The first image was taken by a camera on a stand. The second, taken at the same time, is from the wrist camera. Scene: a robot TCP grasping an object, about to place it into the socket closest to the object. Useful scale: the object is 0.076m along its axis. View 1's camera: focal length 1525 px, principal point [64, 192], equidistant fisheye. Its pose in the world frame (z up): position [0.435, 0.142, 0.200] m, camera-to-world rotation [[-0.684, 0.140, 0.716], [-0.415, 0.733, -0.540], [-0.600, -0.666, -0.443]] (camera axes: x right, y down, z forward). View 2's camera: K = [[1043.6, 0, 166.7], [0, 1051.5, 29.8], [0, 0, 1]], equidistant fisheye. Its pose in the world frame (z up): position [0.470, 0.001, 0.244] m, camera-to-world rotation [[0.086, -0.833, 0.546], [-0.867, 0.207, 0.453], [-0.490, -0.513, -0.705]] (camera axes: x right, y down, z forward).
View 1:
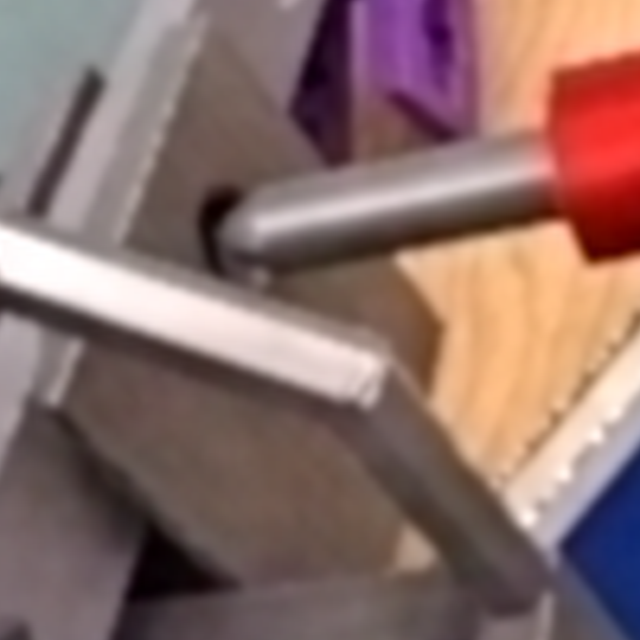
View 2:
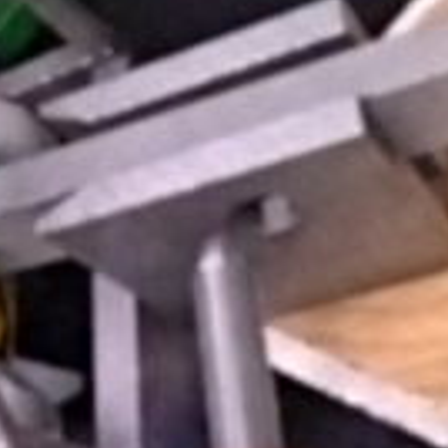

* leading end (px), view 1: [231, 240]
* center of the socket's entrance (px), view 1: [234, 239]
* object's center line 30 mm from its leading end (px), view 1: [541, 176]
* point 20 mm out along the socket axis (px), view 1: [414, 189]
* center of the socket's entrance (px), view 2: [265, 214]
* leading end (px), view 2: [220, 240]
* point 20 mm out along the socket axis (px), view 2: [277, 348]
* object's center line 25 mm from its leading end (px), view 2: [243, 417]
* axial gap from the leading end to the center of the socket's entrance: 4.1 mm
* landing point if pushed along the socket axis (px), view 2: [218, 213]
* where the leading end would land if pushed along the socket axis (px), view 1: [195, 250]

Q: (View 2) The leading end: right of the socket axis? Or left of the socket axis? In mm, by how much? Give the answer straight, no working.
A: left, 6.5 mm

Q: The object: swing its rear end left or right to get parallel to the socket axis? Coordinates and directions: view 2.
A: left

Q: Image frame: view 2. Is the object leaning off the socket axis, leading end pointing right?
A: no

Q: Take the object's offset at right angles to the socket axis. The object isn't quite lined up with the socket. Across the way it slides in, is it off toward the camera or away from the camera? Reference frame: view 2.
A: toward

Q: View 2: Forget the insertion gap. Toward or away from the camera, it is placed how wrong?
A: Too much toward the camera

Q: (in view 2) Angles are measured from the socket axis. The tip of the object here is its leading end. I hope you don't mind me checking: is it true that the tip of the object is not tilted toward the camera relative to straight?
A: No

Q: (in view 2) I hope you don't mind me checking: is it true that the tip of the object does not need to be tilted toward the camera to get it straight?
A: Yes

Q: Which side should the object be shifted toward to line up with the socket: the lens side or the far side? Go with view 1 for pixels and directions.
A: the far side

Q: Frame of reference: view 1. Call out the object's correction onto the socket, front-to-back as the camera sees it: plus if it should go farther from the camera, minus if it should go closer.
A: +6.7 mm
